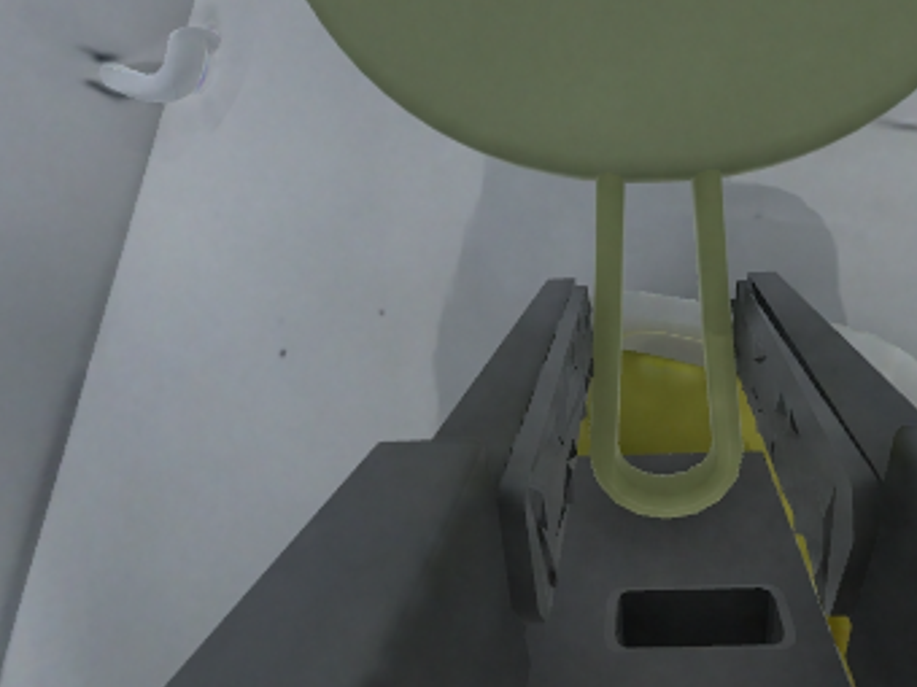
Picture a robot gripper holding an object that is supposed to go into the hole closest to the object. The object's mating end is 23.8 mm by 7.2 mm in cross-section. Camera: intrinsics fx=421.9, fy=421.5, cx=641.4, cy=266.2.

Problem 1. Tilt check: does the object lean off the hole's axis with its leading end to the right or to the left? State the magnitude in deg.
Right, 1°
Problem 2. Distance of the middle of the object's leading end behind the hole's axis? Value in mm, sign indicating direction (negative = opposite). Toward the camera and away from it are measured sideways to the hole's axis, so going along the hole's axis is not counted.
+8.1
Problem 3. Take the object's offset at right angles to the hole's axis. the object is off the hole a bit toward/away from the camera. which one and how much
away, 8.1 mm
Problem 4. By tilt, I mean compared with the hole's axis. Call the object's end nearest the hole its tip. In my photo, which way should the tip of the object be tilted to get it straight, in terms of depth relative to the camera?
Away from the camera
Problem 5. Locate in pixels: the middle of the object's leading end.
(667, 508)
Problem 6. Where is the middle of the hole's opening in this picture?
(697, 616)
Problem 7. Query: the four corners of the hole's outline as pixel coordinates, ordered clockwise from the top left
(617, 591), (771, 587), (788, 644), (614, 648)
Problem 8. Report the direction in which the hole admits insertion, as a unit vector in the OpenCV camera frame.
[0.04, 0.95, 0.30]
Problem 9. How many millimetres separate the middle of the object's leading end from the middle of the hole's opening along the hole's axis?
11.6 mm
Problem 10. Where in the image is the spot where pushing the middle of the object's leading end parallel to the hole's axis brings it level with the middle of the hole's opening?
(668, 562)
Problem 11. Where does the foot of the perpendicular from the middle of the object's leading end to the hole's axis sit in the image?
(697, 558)
